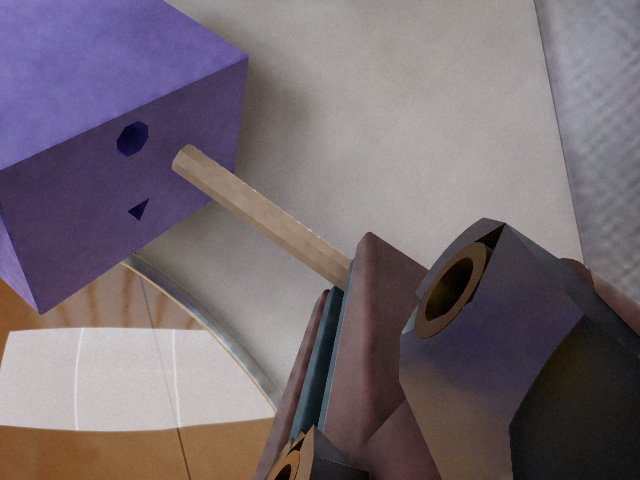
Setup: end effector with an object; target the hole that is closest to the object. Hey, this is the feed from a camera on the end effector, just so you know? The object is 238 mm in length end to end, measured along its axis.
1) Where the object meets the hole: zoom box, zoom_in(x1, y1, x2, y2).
zoom_in(70, 50, 270, 250)
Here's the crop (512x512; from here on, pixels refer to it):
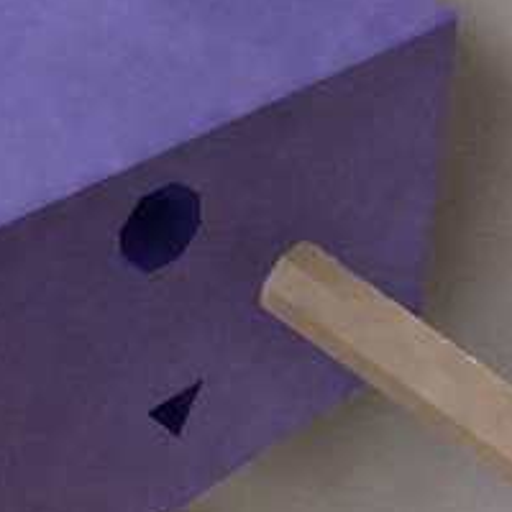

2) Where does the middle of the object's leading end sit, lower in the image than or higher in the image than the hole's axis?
Higher

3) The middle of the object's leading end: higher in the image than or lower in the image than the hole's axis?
Higher

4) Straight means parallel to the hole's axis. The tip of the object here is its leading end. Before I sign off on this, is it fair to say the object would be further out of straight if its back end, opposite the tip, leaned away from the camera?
Yes

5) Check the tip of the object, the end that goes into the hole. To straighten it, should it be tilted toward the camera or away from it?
Away from it

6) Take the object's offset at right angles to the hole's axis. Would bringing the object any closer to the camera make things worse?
Yes

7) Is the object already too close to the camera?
Yes

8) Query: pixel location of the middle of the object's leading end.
[287, 274]

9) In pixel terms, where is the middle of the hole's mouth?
[161, 228]

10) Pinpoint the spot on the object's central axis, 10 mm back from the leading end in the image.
[387, 345]

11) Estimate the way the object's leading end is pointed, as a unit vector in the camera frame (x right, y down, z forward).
[-0.81, -0.58, 0.04]

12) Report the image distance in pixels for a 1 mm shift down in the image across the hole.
11.8

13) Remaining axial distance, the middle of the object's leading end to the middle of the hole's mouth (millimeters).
13.8 mm

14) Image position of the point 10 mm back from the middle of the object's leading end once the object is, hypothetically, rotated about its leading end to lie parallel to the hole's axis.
[378, 341]

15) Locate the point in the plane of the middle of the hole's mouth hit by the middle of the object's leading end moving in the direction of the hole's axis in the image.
[168, 186]
